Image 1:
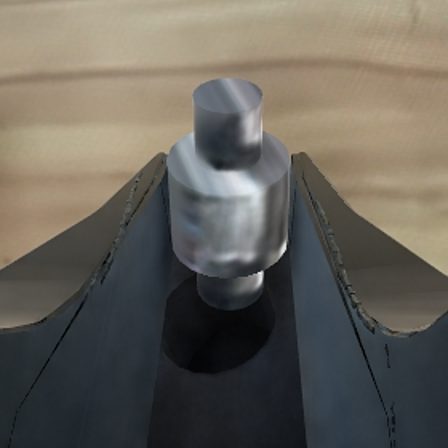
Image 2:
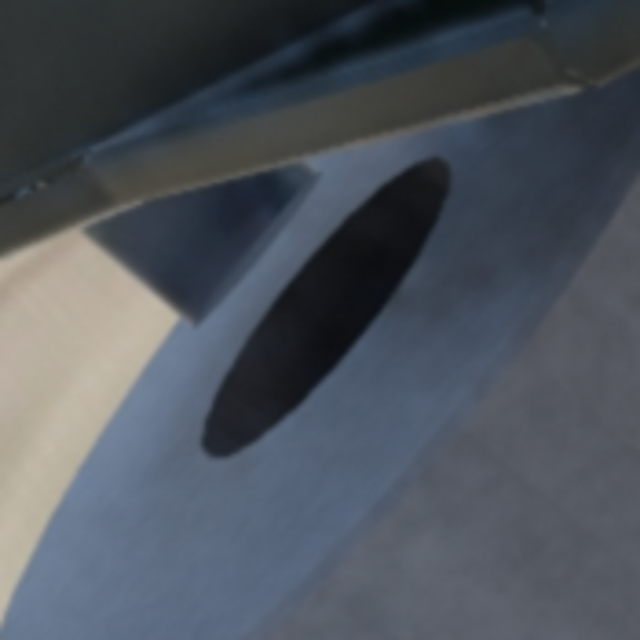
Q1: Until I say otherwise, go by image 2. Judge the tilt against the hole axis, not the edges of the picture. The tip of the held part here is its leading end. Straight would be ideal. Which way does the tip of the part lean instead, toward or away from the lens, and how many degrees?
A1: Toward the lens, 16°
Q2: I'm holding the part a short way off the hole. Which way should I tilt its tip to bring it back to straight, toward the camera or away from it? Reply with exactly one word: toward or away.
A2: away
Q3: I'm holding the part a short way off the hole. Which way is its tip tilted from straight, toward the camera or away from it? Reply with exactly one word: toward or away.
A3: toward
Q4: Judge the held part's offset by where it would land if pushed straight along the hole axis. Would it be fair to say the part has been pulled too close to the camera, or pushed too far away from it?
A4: pushed
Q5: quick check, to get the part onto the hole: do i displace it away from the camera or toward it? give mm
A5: toward the camera, 5.1 mm
